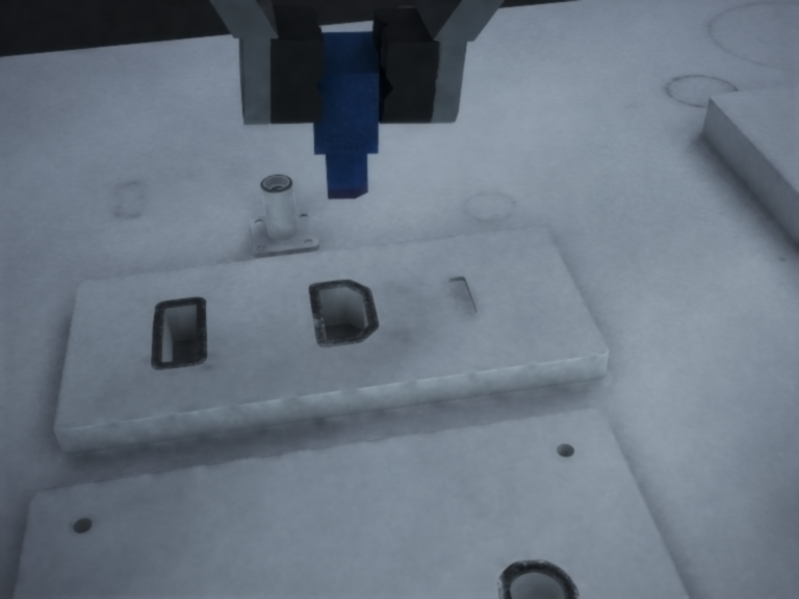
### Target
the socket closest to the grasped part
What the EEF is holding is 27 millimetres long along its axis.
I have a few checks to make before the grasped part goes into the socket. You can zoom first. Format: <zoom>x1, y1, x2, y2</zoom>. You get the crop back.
<zoom>160, 0, 600, 440</zoom>
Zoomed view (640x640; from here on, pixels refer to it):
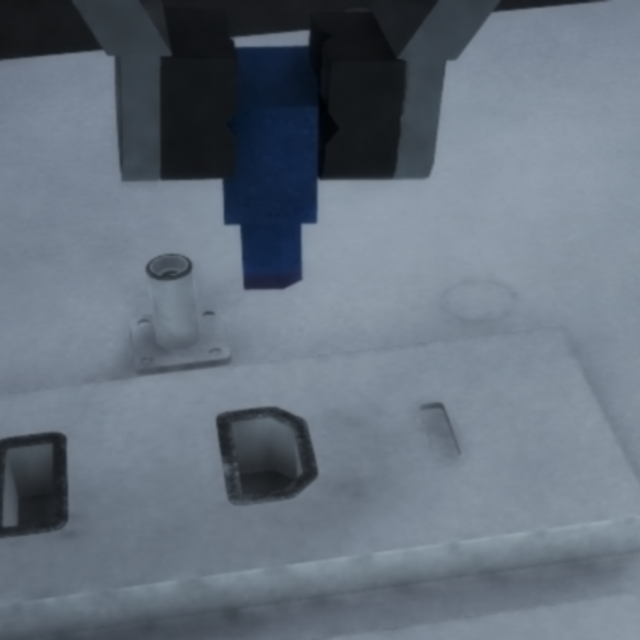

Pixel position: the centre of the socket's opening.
(267, 452)

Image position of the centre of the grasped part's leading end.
(273, 259)

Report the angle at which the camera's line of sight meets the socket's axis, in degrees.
51°

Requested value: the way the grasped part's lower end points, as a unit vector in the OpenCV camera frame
[0.01, 0.80, 0.60]

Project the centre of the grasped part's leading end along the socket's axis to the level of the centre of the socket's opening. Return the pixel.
(287, 441)

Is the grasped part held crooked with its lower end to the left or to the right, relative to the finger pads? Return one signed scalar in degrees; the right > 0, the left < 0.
5

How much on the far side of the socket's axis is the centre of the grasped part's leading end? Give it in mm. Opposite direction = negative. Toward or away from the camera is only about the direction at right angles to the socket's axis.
2

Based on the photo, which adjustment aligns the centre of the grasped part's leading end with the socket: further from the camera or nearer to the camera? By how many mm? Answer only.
Nearer, 2 mm

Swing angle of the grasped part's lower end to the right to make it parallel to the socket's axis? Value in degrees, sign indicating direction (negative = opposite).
2

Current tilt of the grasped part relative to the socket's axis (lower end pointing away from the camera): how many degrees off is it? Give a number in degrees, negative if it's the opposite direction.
-2

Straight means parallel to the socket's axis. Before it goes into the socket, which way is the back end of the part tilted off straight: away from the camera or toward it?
The back end is tilted 2° away from the camera.
